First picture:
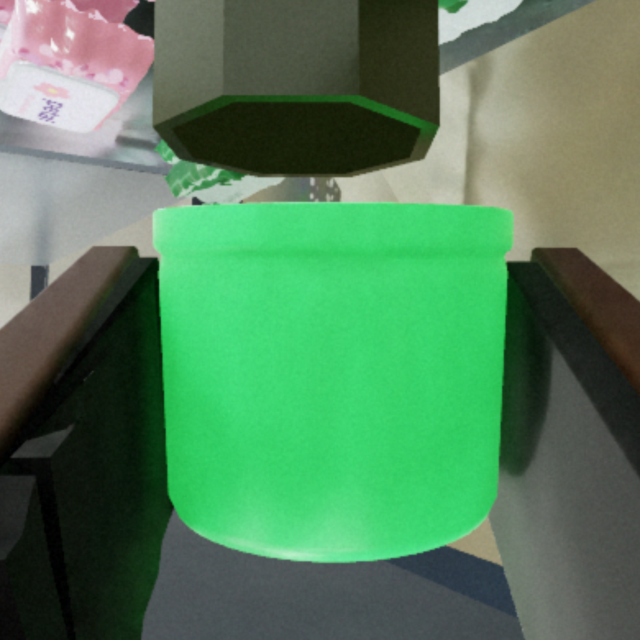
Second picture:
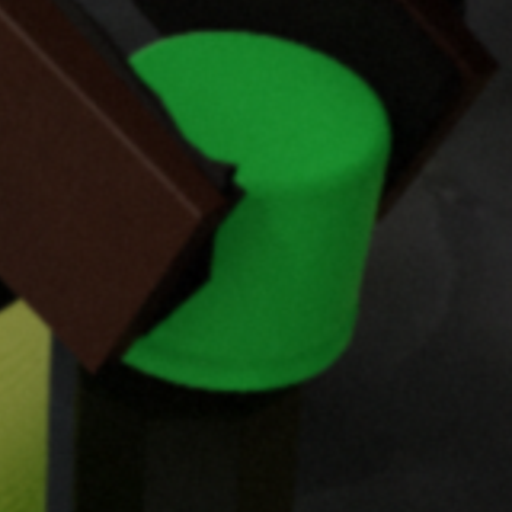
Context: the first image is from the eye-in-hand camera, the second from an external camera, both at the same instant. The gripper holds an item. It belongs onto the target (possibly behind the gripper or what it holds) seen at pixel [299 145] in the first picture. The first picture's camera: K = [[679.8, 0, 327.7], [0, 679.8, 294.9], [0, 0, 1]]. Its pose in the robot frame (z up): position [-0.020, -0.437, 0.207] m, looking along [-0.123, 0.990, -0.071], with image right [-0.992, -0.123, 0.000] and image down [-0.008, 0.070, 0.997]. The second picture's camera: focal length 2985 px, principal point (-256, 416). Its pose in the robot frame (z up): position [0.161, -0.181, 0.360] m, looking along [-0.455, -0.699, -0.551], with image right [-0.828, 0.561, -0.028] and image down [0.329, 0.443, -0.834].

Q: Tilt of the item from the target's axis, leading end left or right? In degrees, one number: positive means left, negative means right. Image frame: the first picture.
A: 0.1
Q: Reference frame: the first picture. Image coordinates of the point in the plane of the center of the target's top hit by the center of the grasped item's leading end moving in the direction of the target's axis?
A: (332, 144)
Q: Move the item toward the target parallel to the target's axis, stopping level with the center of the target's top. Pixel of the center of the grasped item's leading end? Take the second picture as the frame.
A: (206, 349)
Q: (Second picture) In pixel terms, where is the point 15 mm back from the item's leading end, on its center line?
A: (234, 185)
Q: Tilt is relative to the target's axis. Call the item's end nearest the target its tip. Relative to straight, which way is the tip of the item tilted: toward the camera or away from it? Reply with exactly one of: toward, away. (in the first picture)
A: toward
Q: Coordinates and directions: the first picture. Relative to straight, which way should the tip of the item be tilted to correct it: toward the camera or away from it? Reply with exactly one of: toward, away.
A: away
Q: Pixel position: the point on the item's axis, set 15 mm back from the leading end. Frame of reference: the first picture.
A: (332, 383)
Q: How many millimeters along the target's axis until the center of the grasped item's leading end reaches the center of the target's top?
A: 6.0 mm
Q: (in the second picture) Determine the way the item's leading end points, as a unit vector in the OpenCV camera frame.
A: [-0.07, 0.77, 0.64]
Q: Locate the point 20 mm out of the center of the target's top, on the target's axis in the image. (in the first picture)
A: (299, 375)
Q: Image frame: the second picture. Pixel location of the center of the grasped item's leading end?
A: (209, 301)
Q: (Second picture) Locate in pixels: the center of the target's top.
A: (189, 359)
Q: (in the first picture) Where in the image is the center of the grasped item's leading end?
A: (332, 212)
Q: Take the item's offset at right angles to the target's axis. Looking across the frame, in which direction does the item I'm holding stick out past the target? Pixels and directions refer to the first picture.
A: To the right.
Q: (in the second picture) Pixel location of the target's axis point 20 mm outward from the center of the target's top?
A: (199, 194)
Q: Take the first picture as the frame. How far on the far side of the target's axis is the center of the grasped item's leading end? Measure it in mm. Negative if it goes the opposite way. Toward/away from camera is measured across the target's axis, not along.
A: -0.3
